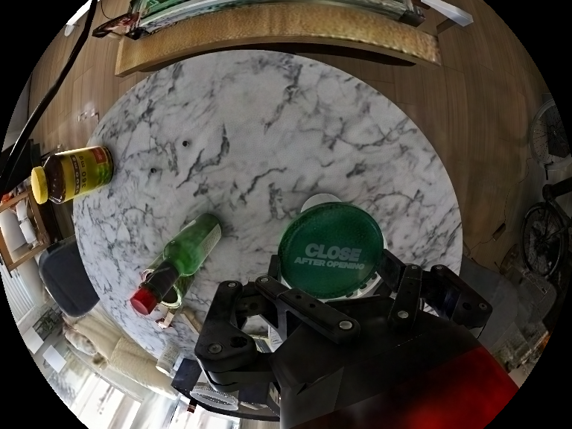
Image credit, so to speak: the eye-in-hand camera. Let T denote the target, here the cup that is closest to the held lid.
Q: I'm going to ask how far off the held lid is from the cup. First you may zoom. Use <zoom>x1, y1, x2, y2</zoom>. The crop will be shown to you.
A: <zoom>250, 130, 460, 340</zoom>
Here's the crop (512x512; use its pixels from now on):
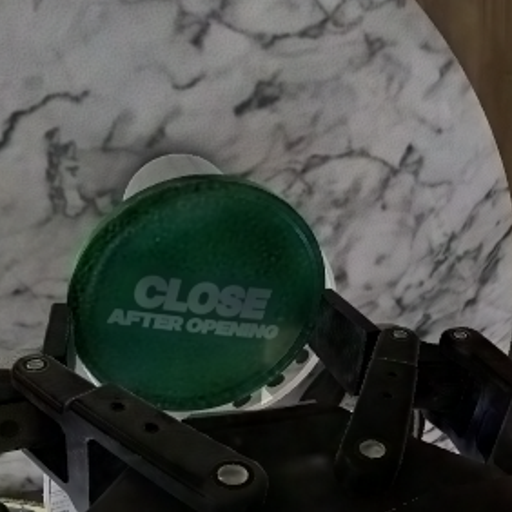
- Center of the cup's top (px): (210, 333)
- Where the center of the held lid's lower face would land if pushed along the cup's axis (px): (196, 294)
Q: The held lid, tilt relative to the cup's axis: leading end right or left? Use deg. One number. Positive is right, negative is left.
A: -3.6
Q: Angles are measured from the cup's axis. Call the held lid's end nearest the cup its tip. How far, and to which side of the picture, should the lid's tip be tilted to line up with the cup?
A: 3.6° to the right
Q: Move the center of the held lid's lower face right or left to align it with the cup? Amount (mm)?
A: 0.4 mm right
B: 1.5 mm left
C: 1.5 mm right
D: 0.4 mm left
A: C
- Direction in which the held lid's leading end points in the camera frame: [0.01, -0.32, 0.95]
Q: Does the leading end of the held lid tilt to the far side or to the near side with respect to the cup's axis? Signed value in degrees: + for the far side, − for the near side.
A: 1.0
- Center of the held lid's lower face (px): (198, 301)
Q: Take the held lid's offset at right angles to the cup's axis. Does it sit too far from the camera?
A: No.
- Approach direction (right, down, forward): [0.06, -0.36, 0.93]
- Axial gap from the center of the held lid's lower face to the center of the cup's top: 4.5 mm
